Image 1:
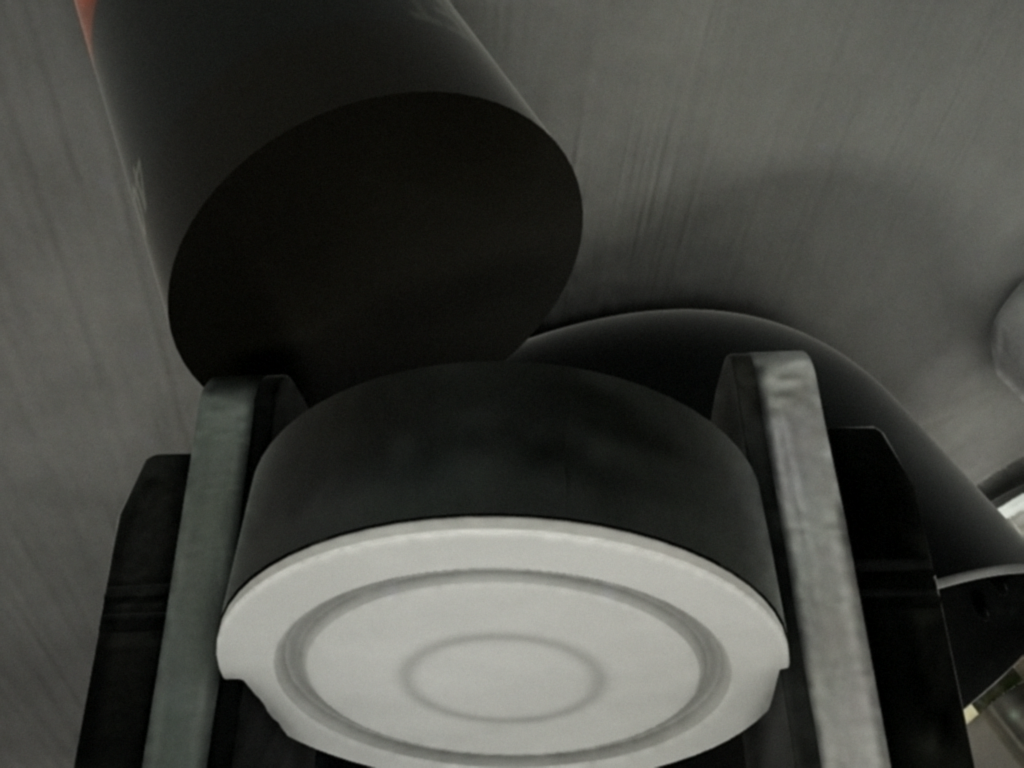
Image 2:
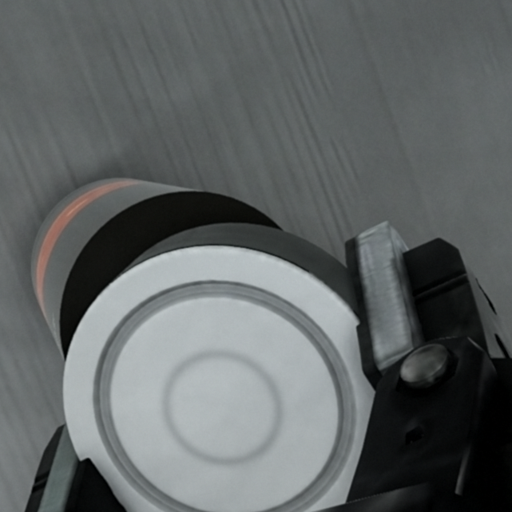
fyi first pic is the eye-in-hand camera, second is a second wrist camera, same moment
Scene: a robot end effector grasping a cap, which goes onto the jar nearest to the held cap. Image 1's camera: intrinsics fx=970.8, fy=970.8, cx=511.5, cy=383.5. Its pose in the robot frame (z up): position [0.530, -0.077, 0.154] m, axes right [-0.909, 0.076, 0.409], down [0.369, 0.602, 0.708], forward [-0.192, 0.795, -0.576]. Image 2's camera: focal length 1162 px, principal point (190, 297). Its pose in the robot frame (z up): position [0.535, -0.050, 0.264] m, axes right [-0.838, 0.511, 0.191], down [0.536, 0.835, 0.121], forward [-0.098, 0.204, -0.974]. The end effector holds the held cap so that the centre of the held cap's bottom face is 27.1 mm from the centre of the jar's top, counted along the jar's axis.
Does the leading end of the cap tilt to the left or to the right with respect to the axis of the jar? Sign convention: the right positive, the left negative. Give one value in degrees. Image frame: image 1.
24
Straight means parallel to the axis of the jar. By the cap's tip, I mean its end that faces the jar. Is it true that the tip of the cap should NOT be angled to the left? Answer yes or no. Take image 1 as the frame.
no
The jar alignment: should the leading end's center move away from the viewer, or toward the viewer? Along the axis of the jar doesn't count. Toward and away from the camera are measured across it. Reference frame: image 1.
toward
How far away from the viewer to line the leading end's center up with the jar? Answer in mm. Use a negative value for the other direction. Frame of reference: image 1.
-3.1
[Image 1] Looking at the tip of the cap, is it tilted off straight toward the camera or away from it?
Away
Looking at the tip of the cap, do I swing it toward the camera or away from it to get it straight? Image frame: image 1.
Toward
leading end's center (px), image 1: (506, 531)
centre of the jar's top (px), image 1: (391, 284)
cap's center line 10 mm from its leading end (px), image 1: (503, 647)
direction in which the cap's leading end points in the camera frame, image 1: [0.02, -0.75, 0.66]
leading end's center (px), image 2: (240, 373)
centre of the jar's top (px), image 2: (191, 322)
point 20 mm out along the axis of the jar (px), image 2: (219, 343)
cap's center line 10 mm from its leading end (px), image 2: (225, 400)
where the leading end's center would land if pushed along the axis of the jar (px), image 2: (199, 341)
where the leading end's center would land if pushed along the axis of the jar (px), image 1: (392, 308)
